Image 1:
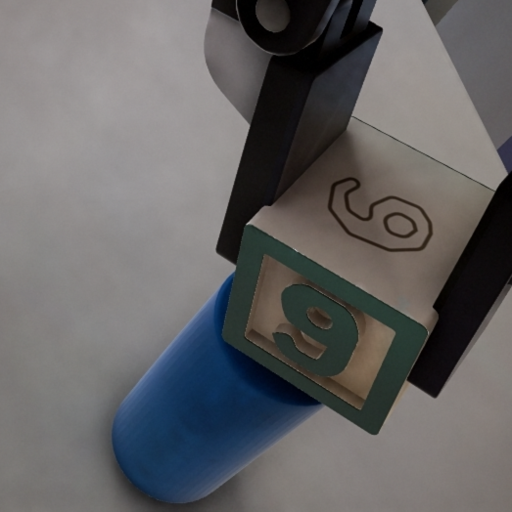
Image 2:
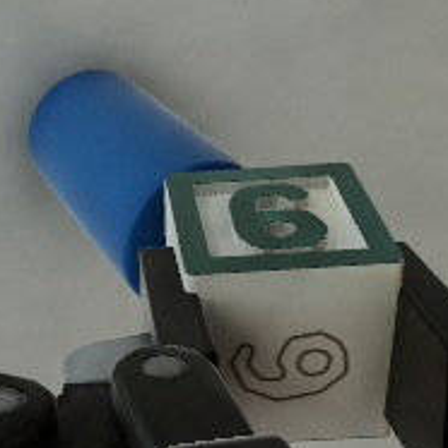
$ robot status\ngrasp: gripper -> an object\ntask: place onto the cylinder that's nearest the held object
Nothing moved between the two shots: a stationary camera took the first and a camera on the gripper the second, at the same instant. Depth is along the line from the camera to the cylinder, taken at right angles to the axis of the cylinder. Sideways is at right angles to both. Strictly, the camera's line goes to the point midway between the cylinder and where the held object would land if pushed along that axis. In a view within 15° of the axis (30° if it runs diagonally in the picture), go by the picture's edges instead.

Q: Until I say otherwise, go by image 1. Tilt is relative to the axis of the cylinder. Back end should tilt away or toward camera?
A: away

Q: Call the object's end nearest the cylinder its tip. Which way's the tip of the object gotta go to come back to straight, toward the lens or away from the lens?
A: Toward

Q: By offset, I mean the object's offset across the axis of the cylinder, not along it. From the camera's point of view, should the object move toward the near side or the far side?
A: Toward the near side.

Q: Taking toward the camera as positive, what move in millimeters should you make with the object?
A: 2.1 mm

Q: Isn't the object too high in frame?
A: No

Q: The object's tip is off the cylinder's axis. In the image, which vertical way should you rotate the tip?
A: Up

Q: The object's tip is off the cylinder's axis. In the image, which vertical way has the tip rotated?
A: Down

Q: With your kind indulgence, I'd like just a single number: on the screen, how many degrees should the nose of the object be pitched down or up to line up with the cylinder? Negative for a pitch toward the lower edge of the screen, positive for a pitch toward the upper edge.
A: +16.5°

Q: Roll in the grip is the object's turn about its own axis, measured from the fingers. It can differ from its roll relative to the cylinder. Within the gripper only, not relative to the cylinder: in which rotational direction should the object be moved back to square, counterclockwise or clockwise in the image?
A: Clockwise
